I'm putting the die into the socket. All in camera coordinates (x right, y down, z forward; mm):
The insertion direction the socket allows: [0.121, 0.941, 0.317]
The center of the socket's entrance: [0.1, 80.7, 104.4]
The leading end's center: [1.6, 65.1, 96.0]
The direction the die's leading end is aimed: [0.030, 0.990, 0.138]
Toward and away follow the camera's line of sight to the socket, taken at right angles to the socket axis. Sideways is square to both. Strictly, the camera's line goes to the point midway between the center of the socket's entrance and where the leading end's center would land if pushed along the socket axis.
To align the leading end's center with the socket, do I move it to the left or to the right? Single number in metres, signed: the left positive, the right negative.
0.0031

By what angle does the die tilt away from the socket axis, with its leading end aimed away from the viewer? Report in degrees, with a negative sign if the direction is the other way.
-10

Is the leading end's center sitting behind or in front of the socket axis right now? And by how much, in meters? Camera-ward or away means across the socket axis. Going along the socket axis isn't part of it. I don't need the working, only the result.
0.0035 m in front

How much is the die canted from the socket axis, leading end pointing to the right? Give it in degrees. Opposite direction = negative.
-7
